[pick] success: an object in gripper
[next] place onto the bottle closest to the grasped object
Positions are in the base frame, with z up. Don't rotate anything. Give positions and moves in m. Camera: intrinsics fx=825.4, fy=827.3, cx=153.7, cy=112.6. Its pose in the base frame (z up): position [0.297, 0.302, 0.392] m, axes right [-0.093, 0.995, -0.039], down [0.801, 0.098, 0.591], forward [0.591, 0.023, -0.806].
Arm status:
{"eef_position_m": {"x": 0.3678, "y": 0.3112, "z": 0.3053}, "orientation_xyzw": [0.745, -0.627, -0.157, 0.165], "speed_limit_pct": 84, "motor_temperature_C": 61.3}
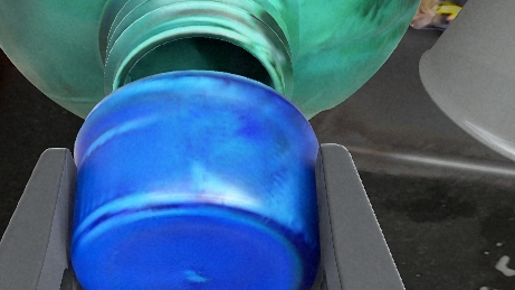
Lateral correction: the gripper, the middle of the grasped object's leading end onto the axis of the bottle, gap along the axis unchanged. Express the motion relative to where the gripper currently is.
{"x": -0.0001, "y": 0.0004, "z": 0.0000}
